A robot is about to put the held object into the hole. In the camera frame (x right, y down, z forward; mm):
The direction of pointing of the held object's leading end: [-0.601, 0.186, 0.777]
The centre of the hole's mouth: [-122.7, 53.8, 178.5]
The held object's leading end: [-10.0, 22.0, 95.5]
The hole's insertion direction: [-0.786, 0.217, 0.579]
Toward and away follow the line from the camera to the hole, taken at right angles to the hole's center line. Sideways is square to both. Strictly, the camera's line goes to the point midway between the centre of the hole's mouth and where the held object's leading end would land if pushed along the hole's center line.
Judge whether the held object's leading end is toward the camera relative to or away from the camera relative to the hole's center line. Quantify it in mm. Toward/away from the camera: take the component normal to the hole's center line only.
Toward, 0.1 mm

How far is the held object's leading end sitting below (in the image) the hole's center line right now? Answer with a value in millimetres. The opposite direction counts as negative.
-0.5

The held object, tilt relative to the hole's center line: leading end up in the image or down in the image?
Up

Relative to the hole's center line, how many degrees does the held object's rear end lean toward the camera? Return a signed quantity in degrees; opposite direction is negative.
15
